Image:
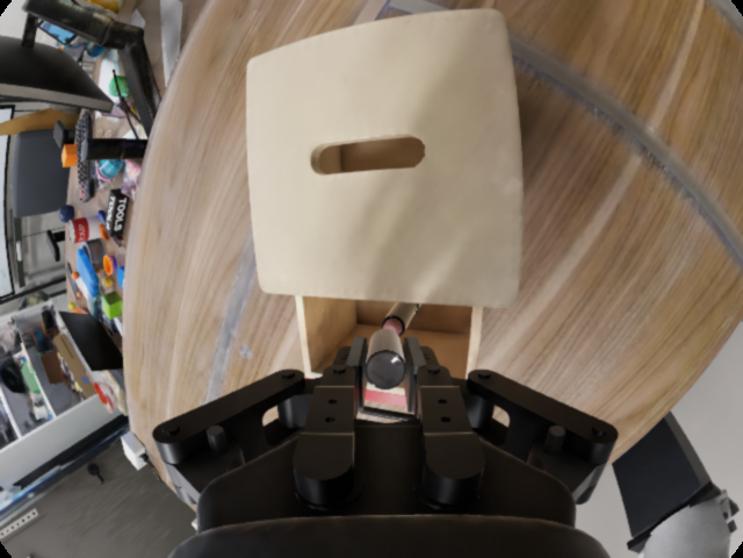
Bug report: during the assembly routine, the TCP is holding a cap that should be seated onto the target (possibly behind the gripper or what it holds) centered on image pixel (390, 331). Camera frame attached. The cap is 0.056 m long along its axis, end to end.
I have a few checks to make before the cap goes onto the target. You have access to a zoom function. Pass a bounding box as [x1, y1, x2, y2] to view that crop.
[320, 280, 440, 400]
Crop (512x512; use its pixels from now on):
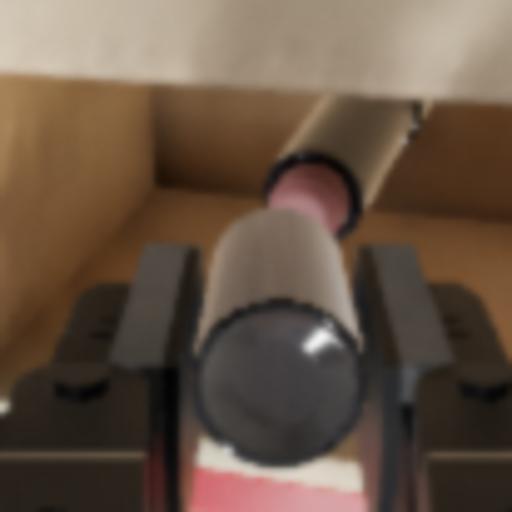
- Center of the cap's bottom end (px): x=277, y=272
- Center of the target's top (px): x=300, y=218
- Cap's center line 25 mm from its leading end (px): x=278, y=314
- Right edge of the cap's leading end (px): x=342, y=277
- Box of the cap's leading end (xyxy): [211, 207, 342, 334]
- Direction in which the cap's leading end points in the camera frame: [0.04, 0.00, 1.00]
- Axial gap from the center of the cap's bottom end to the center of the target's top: 12.5 mm
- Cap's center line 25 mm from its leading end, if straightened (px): x=218, y=357
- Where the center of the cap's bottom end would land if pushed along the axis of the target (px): x=301, y=235
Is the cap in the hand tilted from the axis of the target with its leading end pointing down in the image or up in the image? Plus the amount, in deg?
Down, 15°
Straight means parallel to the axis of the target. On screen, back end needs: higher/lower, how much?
Lower, 15°
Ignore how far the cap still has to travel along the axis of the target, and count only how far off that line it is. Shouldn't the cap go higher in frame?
Yes
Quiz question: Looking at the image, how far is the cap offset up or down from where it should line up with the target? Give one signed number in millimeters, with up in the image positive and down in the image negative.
-2.9 mm
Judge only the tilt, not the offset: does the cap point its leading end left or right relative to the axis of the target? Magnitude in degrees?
Left, 16°
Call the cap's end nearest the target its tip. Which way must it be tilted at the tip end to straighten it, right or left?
right
